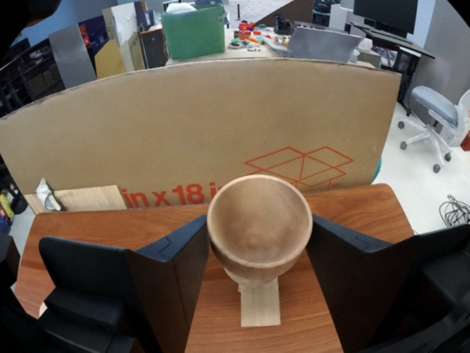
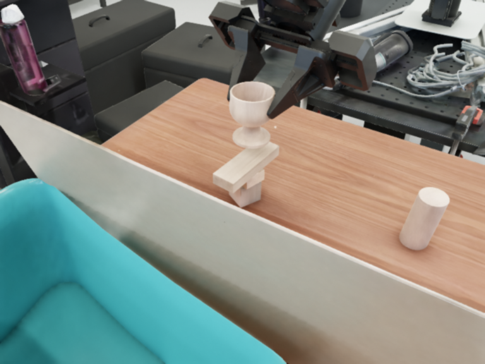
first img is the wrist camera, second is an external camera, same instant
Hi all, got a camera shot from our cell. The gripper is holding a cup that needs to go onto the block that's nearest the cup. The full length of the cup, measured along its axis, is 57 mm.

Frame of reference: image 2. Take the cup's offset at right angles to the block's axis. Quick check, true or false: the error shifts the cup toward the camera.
True
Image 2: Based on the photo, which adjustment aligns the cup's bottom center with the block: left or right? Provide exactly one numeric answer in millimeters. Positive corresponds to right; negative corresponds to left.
-4.2
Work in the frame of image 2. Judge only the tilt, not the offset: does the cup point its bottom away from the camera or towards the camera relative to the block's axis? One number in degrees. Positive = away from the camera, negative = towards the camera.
-1
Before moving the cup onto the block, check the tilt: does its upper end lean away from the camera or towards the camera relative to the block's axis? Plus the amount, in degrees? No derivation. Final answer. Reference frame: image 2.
1° away
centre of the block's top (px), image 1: [258, 270]
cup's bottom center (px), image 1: [253, 256]
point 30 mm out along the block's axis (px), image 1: [262, 258]
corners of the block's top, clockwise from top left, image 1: [239, 221], [272, 220], [281, 324], [240, 326]
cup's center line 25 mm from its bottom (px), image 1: [255, 243]
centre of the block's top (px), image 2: [247, 158]
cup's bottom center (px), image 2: [251, 138]
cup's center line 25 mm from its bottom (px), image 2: [251, 118]
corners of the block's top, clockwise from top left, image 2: [212, 173], [259, 137], [279, 145], [233, 183]
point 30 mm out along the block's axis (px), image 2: [247, 137]
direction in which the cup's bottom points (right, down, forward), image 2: [-0.01, 0.78, 0.62]
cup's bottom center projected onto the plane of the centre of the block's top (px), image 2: [250, 161]
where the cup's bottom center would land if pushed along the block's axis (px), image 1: [251, 269]
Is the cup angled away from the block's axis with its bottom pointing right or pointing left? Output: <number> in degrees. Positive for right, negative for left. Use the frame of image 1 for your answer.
-1
